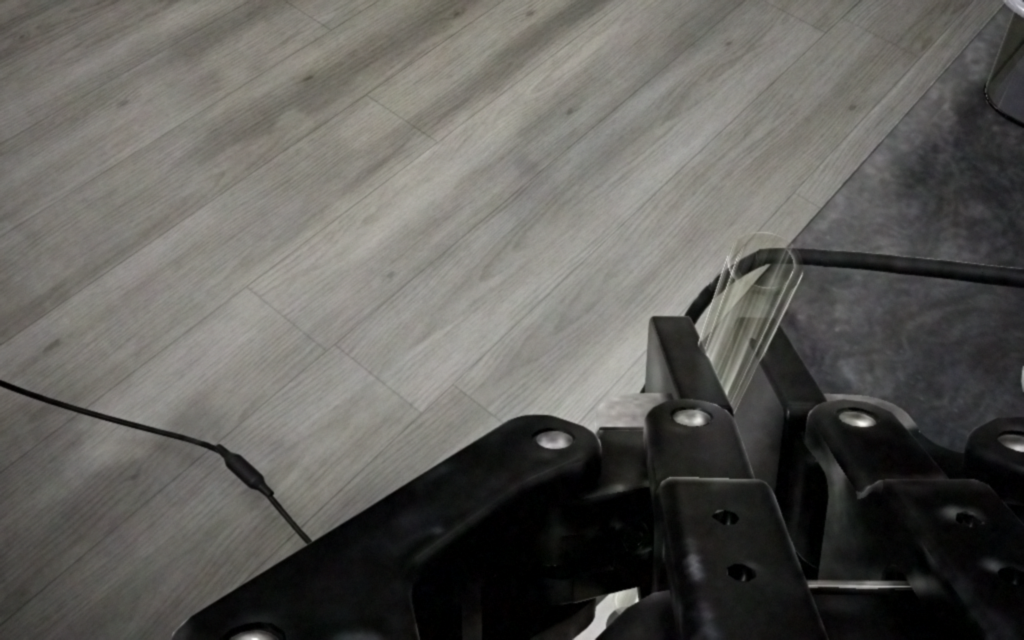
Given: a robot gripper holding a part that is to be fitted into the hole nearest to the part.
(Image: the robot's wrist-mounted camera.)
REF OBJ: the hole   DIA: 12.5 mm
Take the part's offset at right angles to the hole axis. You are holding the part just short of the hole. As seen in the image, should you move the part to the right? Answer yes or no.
No

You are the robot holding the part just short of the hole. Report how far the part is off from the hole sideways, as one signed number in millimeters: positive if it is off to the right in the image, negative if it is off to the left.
+4 mm

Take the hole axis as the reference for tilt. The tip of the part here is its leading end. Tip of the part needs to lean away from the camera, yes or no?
No

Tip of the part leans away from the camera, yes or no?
Yes

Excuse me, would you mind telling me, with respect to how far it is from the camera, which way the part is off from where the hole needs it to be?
Too far from the camera

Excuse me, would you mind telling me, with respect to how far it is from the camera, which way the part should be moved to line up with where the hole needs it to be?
Nearer the camera

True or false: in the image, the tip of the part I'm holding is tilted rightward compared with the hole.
False

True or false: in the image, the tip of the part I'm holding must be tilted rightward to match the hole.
True

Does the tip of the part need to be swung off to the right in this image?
Yes.
